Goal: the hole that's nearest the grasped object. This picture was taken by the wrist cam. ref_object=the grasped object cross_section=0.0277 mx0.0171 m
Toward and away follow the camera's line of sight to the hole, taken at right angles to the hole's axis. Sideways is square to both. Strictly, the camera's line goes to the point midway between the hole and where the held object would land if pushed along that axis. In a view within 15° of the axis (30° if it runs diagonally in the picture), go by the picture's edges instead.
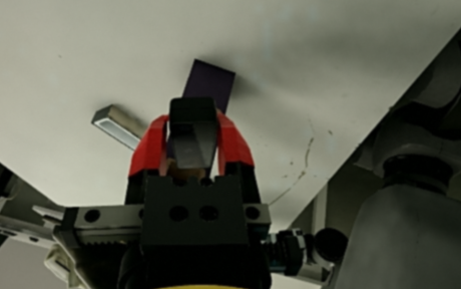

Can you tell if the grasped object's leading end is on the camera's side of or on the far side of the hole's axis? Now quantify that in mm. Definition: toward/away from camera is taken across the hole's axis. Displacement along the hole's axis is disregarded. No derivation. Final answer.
Far side, 8.9 mm
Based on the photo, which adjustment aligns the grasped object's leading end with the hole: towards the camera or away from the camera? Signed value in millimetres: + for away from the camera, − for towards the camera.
-8.9
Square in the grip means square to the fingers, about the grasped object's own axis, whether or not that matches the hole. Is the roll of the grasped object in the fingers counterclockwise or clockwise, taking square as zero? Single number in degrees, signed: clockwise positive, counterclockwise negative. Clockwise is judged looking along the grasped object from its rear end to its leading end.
-1
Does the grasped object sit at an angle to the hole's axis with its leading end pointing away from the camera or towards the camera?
Away
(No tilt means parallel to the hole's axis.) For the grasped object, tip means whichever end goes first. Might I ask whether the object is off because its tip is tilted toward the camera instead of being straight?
No
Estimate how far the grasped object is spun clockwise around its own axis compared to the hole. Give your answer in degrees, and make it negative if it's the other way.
-17
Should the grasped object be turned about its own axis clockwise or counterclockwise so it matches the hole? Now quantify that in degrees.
Clockwise, 17 degrees
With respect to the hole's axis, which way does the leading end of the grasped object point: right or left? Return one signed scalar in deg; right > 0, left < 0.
9
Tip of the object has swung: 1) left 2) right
2
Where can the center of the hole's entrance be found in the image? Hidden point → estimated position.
(183,176)
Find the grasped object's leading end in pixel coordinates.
(193,159)
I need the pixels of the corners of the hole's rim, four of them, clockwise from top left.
(169,160), (202,171), (197,192), (162,181)
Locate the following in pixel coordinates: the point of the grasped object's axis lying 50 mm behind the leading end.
(193,135)
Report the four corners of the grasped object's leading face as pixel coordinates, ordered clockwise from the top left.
(178,150), (208,149), (209,168), (178,169)
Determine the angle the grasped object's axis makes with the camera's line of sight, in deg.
18 degrees
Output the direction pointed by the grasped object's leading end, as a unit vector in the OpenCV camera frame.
[-0.01, 0.34, 0.94]
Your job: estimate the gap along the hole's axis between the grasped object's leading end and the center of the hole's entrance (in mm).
21.5 mm
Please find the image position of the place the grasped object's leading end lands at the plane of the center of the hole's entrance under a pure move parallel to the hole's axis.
(188,168)
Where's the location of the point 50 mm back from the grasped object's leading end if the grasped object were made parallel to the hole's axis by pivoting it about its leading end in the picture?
(208,131)
